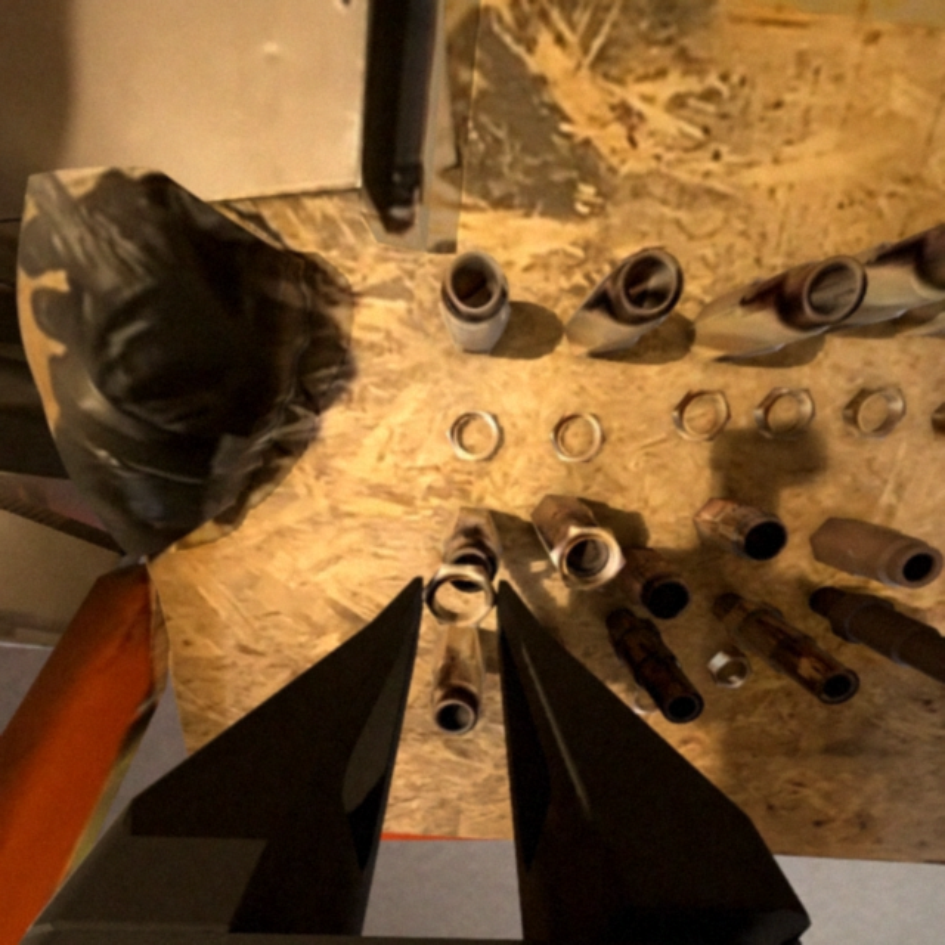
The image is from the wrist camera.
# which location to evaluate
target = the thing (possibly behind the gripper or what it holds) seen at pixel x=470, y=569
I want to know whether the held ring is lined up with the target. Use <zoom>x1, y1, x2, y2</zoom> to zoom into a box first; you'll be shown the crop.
<zoom>380, 500, 530, 650</zoom>
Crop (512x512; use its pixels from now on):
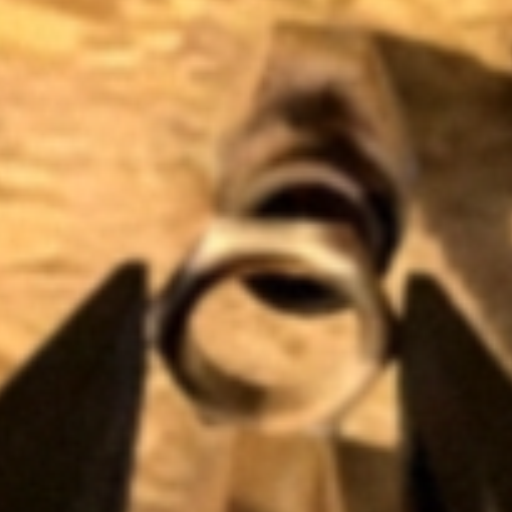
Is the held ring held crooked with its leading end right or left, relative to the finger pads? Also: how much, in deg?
Hard to tell from this view: somewhere between 9° left and 24° right. A closer look or another angle would help.
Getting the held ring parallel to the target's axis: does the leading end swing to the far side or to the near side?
far side
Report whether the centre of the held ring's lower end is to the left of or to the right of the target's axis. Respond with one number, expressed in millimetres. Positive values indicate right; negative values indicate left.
-3.5
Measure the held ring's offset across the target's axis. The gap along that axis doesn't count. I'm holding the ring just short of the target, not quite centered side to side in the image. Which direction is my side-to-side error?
Leftward.
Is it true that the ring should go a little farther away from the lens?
No
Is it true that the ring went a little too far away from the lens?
Yes
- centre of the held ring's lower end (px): (275,316)
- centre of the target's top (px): (310,238)
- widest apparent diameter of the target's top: 176 px
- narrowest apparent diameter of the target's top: 162 px
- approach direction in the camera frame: [0.01, -0.18, 0.98]
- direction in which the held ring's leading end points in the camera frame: [0.00, -0.31, 0.95]
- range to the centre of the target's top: 12.0 cm
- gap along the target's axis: 8.8 mm
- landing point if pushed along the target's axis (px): (279,272)
